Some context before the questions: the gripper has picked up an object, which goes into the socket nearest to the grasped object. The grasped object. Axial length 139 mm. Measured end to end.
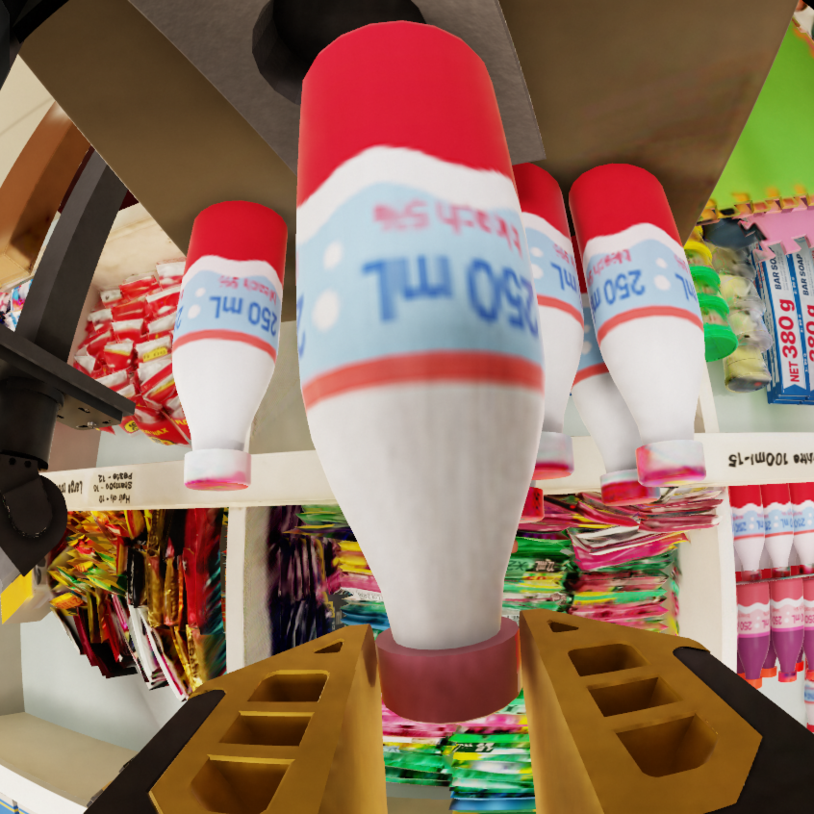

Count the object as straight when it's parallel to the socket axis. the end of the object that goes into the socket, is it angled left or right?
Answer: left

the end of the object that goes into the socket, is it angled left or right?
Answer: left

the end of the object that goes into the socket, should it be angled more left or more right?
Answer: right

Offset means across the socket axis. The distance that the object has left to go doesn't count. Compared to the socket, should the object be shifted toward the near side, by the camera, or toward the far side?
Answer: Toward the near side, 2.8 mm.

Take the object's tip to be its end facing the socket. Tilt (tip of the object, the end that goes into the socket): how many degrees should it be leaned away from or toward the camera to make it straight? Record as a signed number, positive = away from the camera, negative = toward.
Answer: 10°

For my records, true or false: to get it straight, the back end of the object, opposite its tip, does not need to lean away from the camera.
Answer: True

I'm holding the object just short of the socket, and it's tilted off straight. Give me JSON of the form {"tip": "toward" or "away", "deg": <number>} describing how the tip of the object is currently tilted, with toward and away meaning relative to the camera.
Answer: {"tip": "toward", "deg": 10}

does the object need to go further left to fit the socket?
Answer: yes

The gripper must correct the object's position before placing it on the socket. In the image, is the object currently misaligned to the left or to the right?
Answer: To the right
